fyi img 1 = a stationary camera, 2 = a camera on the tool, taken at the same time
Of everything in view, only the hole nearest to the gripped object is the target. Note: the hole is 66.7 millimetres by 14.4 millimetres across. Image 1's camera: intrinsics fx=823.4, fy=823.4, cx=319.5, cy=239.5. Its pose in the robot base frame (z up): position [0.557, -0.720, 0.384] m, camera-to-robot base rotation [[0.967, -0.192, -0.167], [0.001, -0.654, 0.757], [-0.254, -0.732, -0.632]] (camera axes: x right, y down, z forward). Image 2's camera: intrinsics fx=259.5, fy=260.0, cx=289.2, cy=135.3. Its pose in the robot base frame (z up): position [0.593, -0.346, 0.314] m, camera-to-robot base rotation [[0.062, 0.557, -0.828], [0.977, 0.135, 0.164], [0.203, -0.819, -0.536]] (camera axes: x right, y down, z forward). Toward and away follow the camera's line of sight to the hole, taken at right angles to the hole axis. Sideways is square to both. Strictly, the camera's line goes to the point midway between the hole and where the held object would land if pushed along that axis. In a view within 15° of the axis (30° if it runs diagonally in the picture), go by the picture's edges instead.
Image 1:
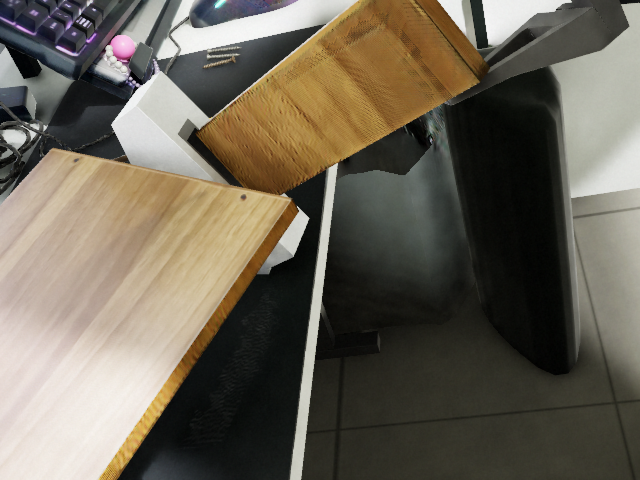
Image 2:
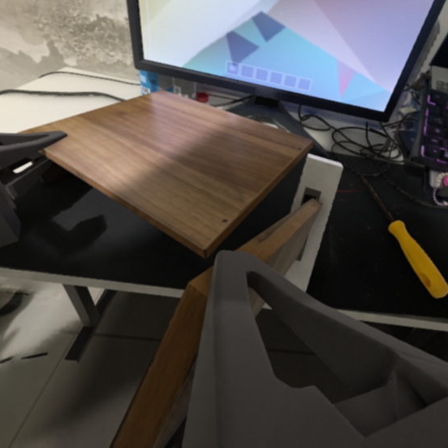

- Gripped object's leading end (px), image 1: (233, 164)
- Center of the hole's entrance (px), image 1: (226, 168)
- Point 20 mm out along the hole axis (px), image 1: (246, 156)
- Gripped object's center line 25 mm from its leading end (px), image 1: (252, 152)
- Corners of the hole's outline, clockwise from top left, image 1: (195, 127), (263, 194), (257, 208), (186, 140)
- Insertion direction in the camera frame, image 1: [-0.71, 0.33, 0.62]
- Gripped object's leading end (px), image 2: (304, 228)
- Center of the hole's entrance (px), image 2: (303, 224)
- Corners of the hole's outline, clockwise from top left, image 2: (305, 193), (318, 197), (301, 254), (288, 250)
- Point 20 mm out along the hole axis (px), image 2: (302, 232)
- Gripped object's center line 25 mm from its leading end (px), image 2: (299, 234)
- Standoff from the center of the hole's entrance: 5.1 mm
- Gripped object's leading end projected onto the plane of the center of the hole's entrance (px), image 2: (304, 226)
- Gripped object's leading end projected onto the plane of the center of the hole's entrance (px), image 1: (228, 167)
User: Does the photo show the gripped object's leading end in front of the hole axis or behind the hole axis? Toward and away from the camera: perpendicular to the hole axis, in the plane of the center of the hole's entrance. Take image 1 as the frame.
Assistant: Behind
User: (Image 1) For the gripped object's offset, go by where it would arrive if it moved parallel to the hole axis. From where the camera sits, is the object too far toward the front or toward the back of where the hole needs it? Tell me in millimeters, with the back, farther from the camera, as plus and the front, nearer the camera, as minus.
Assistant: +2.4 mm
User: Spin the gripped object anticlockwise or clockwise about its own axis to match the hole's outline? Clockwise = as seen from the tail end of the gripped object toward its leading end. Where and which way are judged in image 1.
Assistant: Anticlockwise
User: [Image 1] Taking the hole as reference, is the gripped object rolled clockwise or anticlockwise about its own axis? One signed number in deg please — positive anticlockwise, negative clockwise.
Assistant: -9
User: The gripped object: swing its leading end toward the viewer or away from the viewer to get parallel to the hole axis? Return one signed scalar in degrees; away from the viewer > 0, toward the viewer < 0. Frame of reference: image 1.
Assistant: -14
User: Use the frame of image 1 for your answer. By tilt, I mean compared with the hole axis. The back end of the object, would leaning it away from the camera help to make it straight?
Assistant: Yes
